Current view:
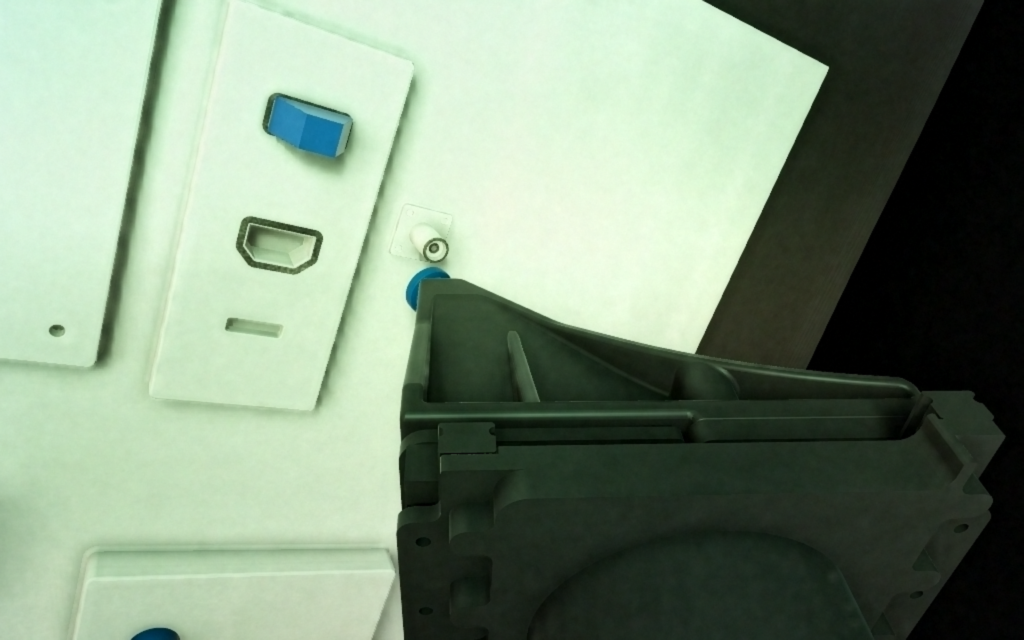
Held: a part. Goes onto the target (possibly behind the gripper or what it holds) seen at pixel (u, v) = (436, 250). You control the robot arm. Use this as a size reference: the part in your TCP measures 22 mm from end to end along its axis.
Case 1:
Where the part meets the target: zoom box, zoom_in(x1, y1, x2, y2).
zoom_in(340, 210, 470, 340)
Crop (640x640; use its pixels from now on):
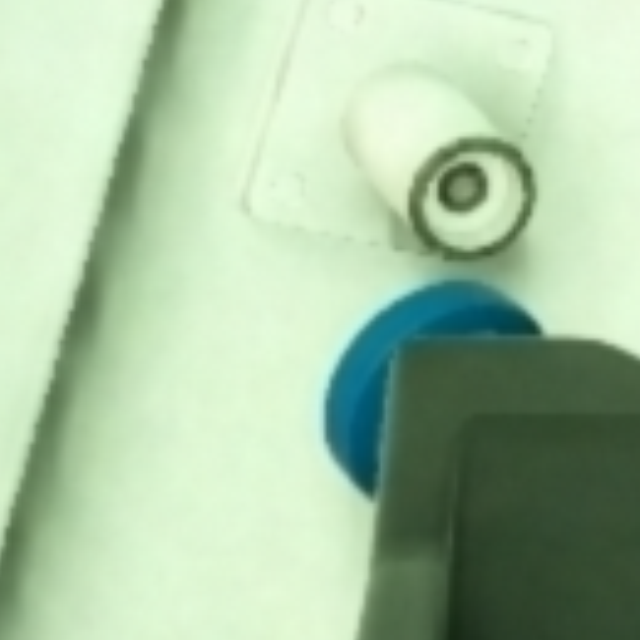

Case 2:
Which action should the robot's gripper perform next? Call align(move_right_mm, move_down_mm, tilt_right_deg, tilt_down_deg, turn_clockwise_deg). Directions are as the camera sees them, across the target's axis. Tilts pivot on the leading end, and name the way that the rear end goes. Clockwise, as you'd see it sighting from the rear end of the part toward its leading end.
align(8.0, -5.2, -11, -8, 0)
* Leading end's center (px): (426, 383)
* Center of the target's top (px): (474, 201)
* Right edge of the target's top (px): (538, 190)
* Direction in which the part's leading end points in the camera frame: [-0.56, -0.51, 0.65]
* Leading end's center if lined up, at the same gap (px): (548, 282)
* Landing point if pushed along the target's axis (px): (357, 297)
